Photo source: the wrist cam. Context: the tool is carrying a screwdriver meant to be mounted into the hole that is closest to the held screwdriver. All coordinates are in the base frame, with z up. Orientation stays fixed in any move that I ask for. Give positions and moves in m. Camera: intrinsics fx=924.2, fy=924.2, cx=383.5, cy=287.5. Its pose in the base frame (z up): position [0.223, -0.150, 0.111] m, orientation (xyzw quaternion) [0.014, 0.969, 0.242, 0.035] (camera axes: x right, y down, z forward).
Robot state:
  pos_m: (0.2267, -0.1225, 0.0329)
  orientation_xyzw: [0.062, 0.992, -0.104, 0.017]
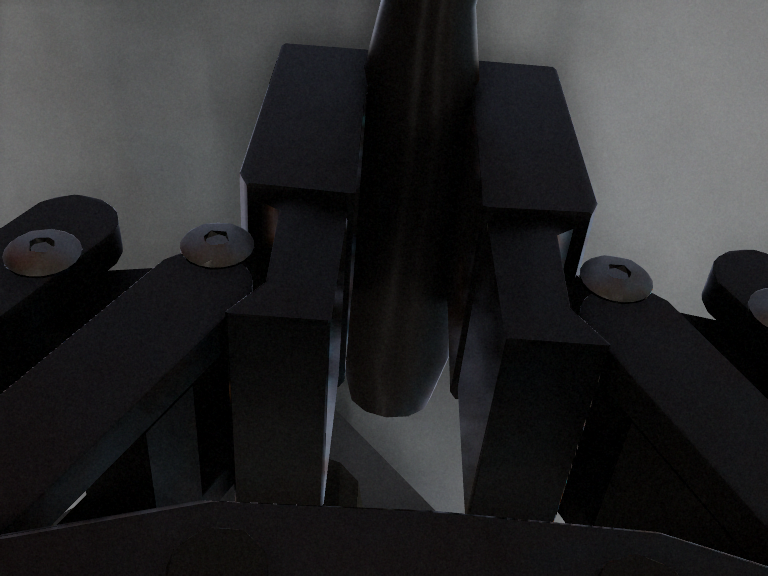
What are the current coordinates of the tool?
(0.2267, -0.1225, 0.0329)
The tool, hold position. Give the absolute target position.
(0.2267, -0.1225, 0.0329)
